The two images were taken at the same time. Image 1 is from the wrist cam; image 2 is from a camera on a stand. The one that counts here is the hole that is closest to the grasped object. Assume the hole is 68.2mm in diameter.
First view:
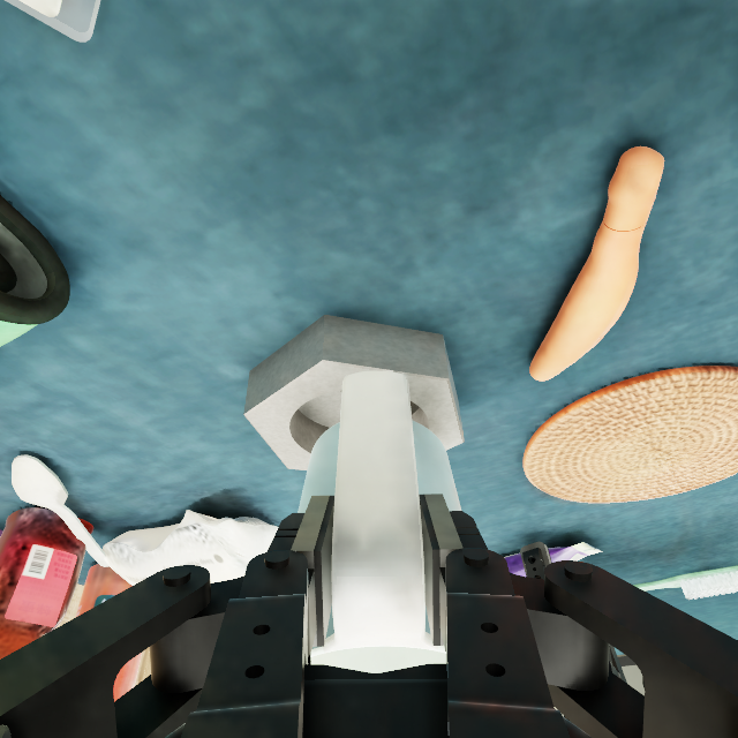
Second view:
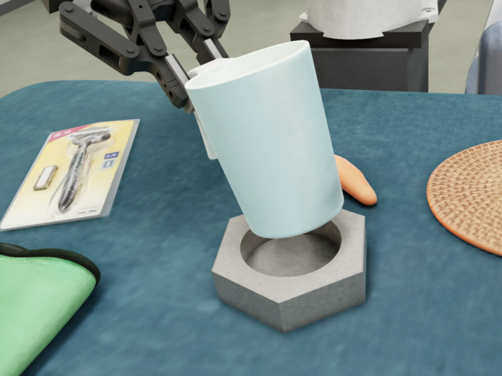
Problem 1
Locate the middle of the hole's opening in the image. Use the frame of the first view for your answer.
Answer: (359, 429)

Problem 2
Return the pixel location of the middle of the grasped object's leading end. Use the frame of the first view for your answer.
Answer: (378, 462)

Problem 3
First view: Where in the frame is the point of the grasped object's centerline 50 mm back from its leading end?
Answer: (379, 555)

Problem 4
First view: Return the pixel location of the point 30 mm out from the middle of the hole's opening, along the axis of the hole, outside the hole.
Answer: (360, 486)

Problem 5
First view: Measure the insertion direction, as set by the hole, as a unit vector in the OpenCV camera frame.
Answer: [-0.02, -0.79, 0.62]

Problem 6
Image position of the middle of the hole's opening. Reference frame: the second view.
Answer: (290, 242)

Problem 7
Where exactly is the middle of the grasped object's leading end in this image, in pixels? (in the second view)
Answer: (297, 214)

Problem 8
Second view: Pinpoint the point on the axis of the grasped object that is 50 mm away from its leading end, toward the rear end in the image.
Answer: (273, 145)

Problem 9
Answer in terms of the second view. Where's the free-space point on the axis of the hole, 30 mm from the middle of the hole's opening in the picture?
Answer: (284, 205)

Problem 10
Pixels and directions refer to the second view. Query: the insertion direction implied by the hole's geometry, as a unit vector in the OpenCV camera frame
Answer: [0.16, 0.83, 0.54]

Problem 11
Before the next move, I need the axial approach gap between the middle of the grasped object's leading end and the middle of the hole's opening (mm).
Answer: 18 mm

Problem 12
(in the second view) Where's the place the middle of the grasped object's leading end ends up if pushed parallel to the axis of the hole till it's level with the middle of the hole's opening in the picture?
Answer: (300, 235)

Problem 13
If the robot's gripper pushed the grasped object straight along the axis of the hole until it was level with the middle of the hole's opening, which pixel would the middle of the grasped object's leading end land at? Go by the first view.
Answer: (377, 429)

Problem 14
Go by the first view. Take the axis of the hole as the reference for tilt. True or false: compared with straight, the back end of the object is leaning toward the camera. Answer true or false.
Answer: true

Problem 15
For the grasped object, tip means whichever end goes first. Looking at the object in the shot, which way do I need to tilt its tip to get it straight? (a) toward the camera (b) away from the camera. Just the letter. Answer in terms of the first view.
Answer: a

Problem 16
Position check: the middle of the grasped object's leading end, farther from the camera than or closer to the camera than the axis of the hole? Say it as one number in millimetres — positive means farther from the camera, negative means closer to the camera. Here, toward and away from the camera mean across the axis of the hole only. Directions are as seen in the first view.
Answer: 0

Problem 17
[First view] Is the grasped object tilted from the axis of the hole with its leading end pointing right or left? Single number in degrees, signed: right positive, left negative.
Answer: 1

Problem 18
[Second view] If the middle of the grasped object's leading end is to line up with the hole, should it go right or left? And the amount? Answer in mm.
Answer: left, 7 mm
